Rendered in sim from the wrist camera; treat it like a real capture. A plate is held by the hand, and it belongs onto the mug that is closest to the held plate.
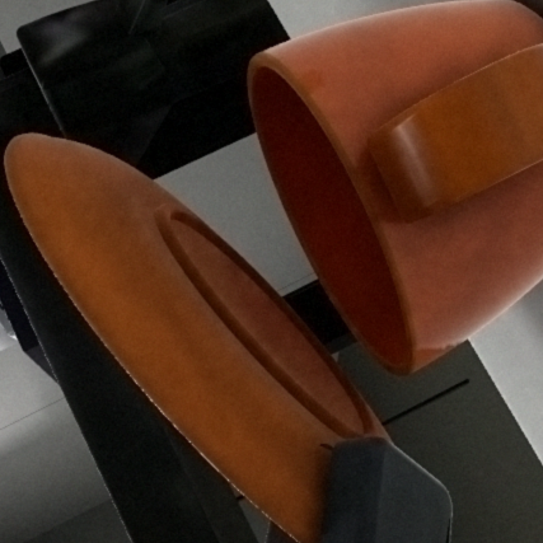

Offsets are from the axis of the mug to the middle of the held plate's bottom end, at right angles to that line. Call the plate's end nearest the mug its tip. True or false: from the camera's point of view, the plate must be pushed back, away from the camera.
True
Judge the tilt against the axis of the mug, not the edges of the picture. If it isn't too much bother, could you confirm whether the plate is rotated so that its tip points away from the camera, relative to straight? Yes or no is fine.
No
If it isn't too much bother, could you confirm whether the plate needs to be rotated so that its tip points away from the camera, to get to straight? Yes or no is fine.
Yes
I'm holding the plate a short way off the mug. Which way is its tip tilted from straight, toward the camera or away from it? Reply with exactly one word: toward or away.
toward
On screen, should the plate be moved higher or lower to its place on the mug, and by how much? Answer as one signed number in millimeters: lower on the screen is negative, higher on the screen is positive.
+10.8 mm
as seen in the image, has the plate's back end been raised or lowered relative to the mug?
it's been lowered.
